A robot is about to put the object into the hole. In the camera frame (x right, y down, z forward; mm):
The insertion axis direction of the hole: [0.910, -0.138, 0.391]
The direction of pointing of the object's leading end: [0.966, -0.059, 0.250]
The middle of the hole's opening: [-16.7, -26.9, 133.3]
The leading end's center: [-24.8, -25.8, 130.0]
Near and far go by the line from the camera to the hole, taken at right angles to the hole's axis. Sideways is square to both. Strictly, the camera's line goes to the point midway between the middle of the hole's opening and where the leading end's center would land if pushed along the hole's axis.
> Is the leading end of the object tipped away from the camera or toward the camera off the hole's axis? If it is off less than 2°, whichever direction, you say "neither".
toward
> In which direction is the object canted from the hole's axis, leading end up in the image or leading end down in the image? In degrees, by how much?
3.0° down
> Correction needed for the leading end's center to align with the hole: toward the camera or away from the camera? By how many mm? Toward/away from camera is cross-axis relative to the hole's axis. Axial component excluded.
0 mm
